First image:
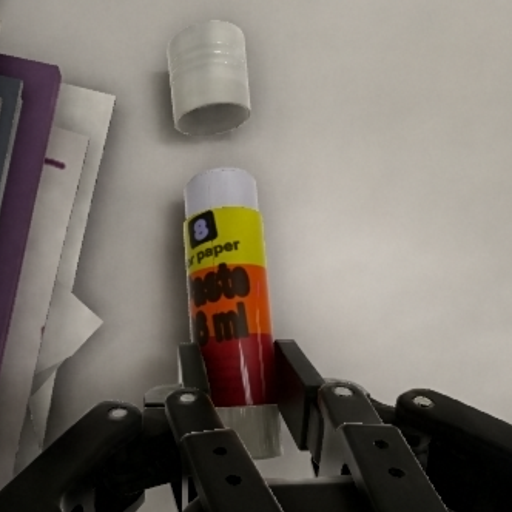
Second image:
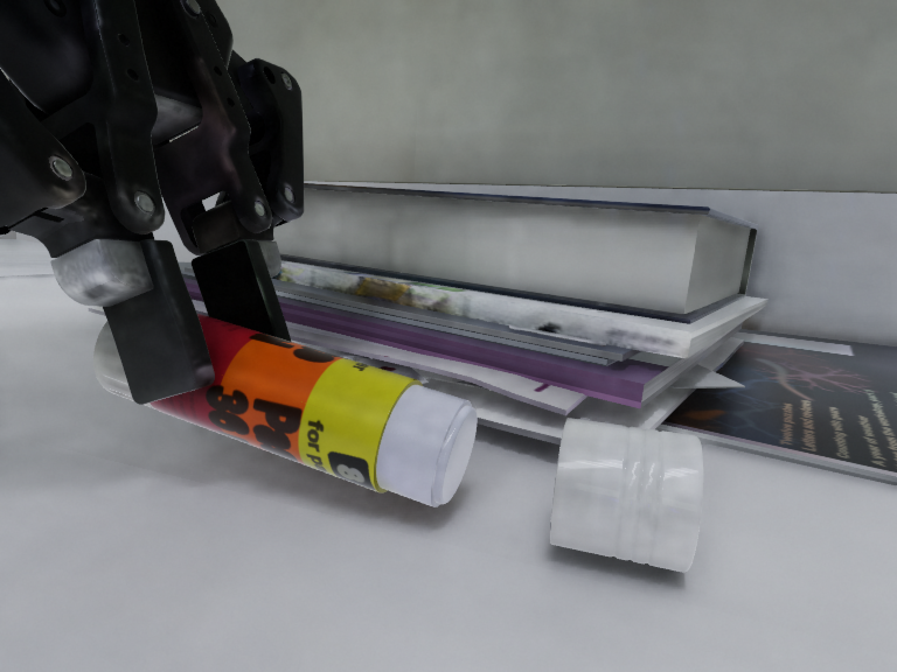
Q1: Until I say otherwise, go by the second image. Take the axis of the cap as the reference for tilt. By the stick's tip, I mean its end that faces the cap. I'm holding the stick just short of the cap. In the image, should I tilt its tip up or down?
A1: Up
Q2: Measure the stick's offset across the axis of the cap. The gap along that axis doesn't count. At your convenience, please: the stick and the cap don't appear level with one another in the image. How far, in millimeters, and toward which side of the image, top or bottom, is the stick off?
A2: Toward the top, 1.5 mm
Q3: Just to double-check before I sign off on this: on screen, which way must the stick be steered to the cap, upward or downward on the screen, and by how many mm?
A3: Downward, 1.5 mm
